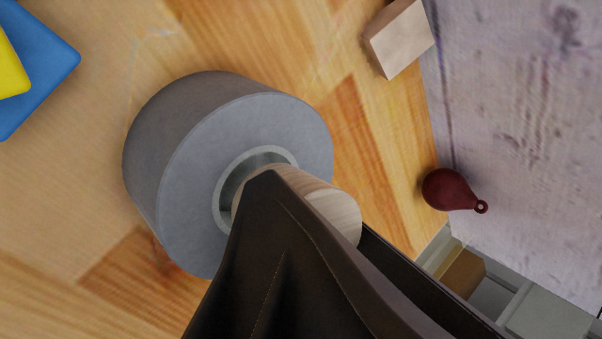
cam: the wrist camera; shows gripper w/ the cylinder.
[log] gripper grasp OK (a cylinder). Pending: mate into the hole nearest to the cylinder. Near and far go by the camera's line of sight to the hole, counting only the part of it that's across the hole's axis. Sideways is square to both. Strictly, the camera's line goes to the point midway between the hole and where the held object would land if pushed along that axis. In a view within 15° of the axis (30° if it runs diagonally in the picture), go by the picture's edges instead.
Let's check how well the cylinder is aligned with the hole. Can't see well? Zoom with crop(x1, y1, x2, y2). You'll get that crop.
crop(180, 110, 350, 280)
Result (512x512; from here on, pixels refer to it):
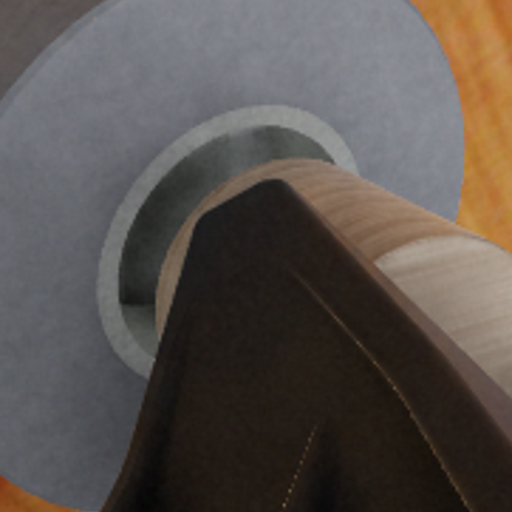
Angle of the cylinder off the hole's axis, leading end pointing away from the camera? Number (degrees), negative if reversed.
10
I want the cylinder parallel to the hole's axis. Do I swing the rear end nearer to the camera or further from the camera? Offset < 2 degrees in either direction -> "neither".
Further
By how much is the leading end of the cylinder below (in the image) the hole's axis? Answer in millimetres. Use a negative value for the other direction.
0.3
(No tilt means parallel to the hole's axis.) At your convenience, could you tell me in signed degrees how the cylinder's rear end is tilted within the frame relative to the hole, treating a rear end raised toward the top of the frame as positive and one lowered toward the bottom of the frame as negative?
+2°
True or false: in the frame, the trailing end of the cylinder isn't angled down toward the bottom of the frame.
True
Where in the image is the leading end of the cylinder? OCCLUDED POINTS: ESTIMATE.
(280, 287)
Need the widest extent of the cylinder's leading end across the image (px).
270
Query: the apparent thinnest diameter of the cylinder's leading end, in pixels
218
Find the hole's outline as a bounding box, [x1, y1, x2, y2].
[117, 125, 347, 370]
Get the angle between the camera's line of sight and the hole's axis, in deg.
43
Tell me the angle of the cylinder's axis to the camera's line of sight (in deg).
35
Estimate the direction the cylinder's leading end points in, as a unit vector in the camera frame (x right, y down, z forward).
[-0.53, -0.26, 0.81]
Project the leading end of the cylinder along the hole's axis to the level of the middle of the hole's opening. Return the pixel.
(237, 253)
